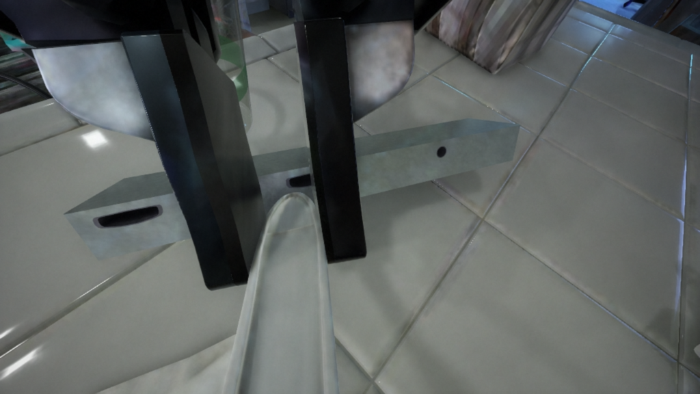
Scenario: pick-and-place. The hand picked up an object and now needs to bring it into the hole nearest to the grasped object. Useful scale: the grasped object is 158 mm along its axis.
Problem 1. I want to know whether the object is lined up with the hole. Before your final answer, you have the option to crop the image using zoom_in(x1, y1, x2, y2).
zoom_in(210, 130, 390, 310)
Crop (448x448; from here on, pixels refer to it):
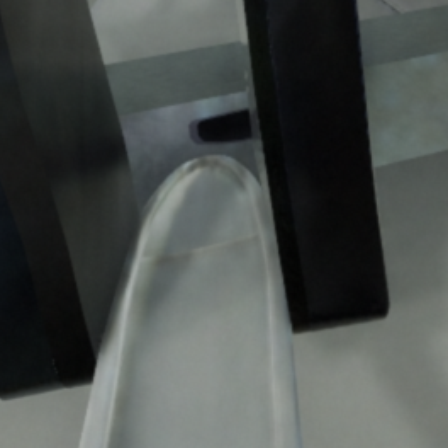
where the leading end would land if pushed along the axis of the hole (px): (199, 138)
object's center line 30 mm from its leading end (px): (196, 294)
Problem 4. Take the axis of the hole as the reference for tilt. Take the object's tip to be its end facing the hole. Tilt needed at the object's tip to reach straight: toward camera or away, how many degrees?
Toward, 5.3°
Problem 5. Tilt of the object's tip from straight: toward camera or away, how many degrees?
Away, 5.3°
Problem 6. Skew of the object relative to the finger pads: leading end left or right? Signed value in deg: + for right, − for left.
-0.1
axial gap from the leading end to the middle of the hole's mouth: 8.8 mm
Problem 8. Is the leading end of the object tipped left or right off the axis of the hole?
right
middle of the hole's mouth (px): (251, 123)
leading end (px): (206, 163)
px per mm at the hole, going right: 7.2
